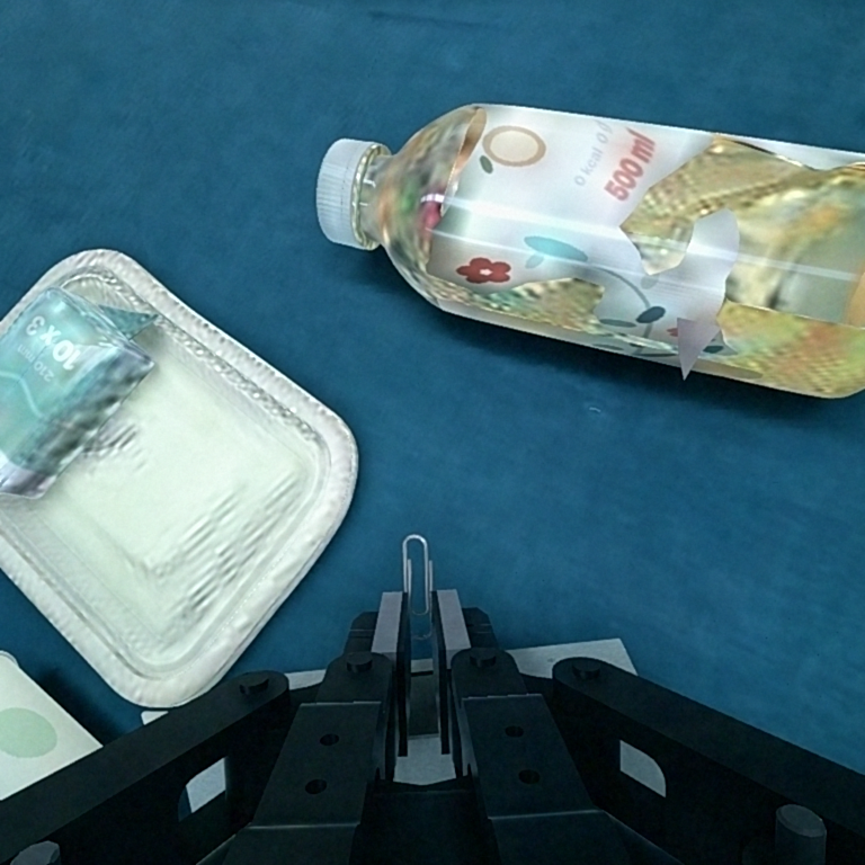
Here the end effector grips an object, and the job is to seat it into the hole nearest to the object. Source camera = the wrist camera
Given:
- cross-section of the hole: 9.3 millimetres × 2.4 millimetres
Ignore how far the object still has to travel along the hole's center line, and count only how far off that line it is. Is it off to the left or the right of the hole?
right
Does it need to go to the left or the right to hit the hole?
left
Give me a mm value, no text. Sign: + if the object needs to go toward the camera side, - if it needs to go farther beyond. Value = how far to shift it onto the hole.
-5
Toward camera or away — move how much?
5 mm away from the camera.
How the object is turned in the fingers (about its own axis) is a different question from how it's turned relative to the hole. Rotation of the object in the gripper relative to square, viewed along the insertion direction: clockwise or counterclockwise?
Clockwise
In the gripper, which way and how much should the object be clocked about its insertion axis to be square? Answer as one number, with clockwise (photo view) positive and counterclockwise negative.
-16.6°
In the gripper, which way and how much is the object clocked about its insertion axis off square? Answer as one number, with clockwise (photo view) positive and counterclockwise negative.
16.6°
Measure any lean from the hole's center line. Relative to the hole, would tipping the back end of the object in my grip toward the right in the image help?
No
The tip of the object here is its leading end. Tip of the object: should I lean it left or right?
Right.
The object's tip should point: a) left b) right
b
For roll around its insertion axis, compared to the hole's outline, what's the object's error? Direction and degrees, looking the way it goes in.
Clockwise 8.8°
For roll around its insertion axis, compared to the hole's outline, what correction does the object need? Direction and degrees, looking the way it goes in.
Counterclockwise 8.8°
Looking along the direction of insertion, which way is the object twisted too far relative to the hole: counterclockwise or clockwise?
clockwise
